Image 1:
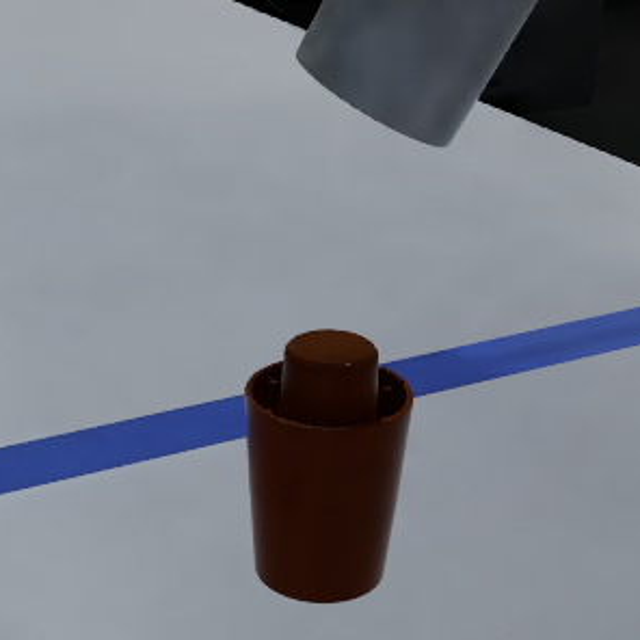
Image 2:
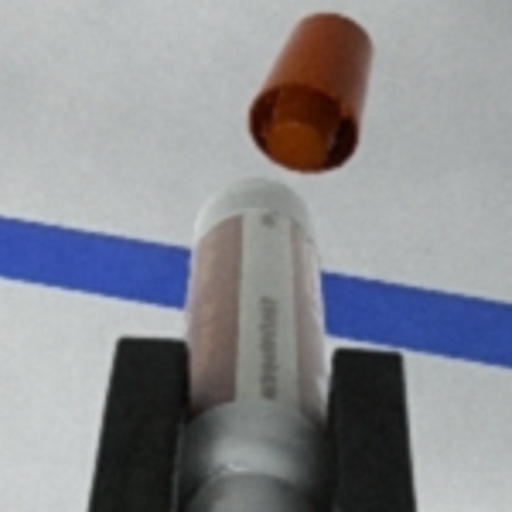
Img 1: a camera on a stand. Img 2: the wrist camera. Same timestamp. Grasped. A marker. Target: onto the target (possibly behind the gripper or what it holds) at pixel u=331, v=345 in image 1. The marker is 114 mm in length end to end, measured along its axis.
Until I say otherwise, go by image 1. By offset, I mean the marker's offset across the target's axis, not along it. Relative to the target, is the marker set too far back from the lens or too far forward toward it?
Too far back from the lens, 2.3 mm.
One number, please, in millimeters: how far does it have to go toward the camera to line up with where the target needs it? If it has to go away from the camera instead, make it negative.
+2.3 mm
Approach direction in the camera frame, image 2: [0.25, -0.63, 0.74]
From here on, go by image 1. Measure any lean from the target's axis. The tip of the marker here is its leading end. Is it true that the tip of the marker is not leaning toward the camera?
No
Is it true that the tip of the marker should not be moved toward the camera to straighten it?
Yes
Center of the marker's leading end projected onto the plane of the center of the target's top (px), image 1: (357, 338)
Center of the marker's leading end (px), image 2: (255, 235)
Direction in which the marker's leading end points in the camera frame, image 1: [-0.48, 0.77, 0.43]
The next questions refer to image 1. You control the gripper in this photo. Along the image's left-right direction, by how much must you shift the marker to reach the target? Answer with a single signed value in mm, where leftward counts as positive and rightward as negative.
+2.6 mm
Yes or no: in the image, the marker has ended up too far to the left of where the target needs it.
No
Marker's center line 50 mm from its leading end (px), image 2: (252, 363)
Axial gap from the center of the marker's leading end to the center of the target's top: 25.2 mm
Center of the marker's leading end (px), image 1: (371, 100)
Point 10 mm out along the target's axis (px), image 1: (336, 255)
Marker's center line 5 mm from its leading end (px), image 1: (398, 54)
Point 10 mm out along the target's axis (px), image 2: (281, 188)
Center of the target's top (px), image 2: (295, 149)
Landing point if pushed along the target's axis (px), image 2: (293, 131)
